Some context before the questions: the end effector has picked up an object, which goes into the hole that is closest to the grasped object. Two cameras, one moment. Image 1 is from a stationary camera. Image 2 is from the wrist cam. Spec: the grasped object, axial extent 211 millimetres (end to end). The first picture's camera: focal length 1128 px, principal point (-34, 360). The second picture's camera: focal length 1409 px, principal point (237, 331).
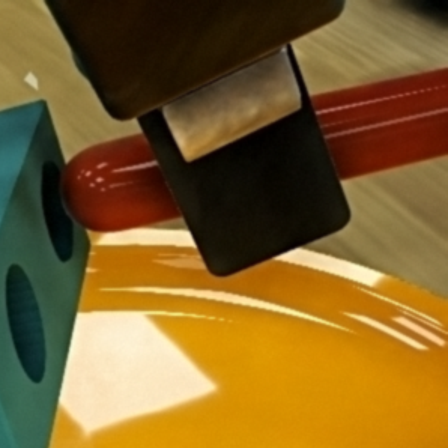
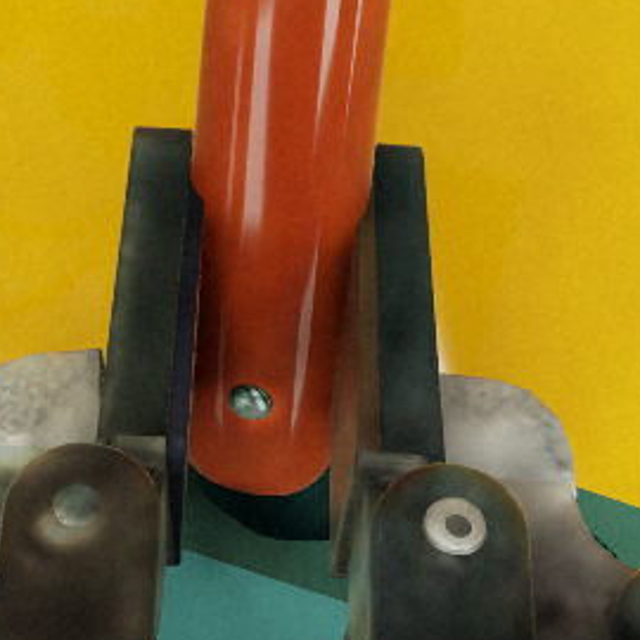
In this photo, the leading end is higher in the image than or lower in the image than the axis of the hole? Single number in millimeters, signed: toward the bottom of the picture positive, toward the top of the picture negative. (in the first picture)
-2
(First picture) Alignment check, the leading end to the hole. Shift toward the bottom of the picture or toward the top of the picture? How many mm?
Down, 2 mm
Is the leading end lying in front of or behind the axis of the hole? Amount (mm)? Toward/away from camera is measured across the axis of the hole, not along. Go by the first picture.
Behind, 2 mm
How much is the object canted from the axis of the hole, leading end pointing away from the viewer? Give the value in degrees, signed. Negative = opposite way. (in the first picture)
-13
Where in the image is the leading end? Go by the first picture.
(61, 198)
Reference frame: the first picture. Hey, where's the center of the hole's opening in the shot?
(57, 210)
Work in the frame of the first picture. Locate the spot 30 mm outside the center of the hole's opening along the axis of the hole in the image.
(256, 163)
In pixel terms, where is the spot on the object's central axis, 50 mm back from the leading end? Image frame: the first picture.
(388, 122)
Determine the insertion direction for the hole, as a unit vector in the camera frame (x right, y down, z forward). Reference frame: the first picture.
[-0.93, 0.18, 0.32]
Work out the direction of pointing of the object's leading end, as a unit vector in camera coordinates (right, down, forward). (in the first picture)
[-0.97, 0.21, 0.10]
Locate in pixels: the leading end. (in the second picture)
(253, 476)
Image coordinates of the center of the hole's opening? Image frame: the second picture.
(278, 481)
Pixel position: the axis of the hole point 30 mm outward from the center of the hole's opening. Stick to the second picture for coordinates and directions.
(359, 300)
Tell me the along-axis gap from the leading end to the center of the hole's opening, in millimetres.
0 mm
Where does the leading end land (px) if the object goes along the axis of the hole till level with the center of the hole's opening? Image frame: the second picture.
(252, 479)
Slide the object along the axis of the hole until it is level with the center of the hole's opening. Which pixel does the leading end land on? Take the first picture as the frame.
(58, 198)
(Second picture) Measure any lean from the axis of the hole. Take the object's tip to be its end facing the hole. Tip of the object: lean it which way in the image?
Left
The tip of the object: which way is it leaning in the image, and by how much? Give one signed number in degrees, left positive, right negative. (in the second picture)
-12°
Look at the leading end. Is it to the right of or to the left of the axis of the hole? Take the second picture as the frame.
Left
